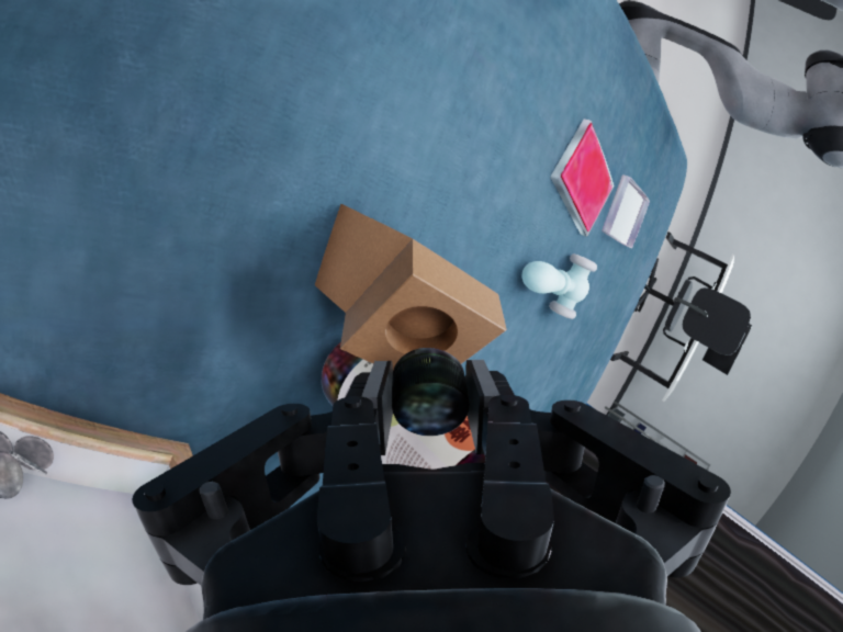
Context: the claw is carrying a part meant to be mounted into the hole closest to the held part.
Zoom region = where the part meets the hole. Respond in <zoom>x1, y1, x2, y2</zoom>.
<zoom>320, 250, 510, 440</zoom>
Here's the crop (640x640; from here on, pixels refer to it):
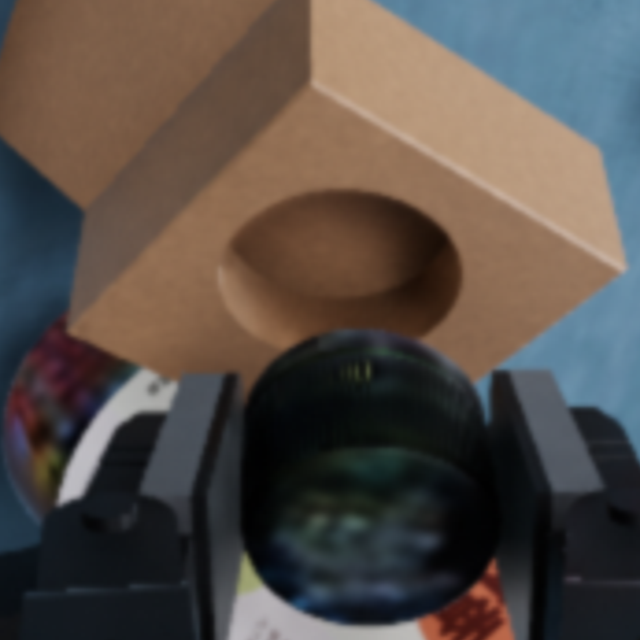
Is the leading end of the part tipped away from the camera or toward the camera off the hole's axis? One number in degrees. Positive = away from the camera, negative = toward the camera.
12
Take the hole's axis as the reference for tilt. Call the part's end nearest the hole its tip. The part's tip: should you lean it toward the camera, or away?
toward
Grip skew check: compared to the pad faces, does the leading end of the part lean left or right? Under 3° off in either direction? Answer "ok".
ok
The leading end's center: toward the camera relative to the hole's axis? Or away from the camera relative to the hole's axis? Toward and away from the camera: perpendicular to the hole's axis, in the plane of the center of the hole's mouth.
toward
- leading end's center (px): [364, 423]
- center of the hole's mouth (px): [341, 280]
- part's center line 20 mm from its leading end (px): [371, 543]
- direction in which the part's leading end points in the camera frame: [-0.03, -0.55, 0.83]
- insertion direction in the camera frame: [-0.02, -0.71, 0.71]
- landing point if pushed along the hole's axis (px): [357, 262]
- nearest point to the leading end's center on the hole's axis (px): [345, 440]
